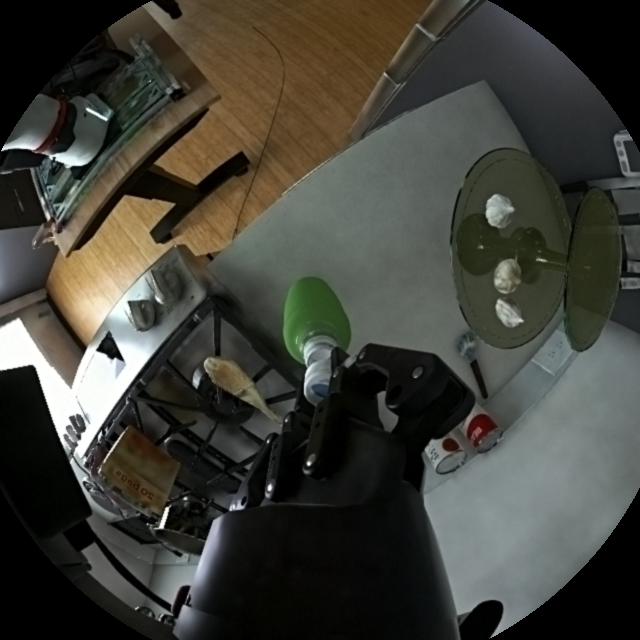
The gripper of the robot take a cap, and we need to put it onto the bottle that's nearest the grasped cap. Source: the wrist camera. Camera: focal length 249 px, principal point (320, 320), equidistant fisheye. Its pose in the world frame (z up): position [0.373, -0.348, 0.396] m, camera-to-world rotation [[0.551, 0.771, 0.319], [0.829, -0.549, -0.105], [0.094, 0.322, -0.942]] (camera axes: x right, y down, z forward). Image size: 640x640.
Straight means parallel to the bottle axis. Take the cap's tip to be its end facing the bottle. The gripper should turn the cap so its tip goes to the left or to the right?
So the tip goes to the left.
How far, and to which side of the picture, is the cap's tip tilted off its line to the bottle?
6° to the right
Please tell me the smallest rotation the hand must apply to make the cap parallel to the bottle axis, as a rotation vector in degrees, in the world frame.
[-5, 4, 0]
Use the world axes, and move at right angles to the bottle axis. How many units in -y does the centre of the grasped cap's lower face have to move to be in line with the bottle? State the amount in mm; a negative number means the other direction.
-1.1
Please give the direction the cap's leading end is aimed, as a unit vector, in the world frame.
[0.07, 0.09, -0.99]
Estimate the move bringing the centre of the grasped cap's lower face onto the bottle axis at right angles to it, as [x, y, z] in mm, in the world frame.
[-2.2, 1.1, 0.0]
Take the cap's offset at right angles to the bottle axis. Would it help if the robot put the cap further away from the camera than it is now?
No
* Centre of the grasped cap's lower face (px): (326, 377)
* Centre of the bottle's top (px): (323, 362)
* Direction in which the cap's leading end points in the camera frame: [0.02, -0.32, 0.95]
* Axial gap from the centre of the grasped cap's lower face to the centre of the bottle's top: 17.9 mm
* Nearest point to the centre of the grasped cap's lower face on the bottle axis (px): (326, 375)
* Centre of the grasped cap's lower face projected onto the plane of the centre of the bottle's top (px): (323, 365)
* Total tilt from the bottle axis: 7°
